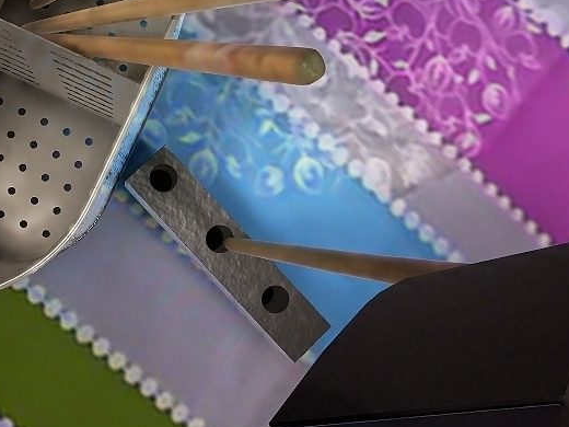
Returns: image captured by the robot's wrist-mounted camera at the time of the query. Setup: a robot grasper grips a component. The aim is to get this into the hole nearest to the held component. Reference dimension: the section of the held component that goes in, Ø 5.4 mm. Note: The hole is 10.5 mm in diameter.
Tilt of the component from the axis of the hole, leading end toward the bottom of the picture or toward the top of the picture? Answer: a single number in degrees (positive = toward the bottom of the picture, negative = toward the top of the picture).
-1
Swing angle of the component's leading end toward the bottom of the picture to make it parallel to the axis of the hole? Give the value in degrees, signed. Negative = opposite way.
+1
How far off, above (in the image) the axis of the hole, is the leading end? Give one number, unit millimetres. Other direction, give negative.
-1.6
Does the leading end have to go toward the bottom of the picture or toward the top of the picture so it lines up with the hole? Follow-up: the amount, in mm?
1.6 mm up
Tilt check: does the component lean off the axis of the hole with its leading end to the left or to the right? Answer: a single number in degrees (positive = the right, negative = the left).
-9
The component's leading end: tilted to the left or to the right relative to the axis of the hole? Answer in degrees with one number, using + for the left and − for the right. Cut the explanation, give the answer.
+9
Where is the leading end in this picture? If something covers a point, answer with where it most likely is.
(228, 243)
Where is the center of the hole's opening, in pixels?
(219, 239)
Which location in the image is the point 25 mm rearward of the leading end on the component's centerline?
(248, 246)
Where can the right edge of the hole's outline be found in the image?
(233, 239)
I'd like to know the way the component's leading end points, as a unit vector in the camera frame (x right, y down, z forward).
[-0.31, 0.04, 0.95]
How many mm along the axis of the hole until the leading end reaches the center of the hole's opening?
Unclear when looking along the axis: roughly 0 to 7 mm. A side view would settle it.
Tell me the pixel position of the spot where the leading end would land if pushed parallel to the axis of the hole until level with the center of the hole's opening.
(227, 243)
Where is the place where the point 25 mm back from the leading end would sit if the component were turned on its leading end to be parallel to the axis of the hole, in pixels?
(237, 244)
